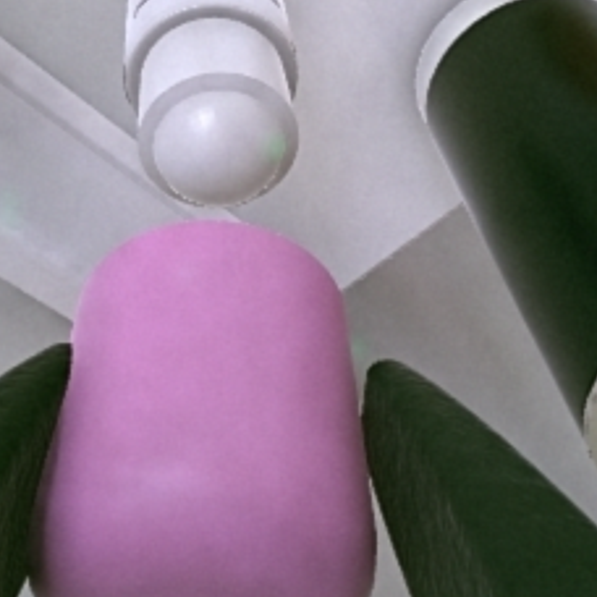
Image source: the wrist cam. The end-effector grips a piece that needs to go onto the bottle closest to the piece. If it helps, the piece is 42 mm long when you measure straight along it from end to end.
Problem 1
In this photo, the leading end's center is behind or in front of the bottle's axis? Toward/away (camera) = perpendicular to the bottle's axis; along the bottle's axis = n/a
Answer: In front
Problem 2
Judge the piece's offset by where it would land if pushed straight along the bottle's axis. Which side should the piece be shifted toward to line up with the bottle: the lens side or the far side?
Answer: the far side
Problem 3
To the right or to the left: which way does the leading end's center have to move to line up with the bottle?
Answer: Right
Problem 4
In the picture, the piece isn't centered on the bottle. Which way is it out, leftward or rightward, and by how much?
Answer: Leftward, 3.5 mm
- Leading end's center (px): [211, 324]
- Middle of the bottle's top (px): [222, 178]
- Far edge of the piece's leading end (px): [220, 414]
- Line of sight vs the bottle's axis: 36°
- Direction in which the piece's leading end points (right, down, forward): [0.00, -0.53, 0.85]
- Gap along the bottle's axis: 36.4 mm
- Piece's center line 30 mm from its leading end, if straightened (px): [225, 530]
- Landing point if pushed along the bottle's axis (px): [201, 172]
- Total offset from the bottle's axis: 3.9 mm
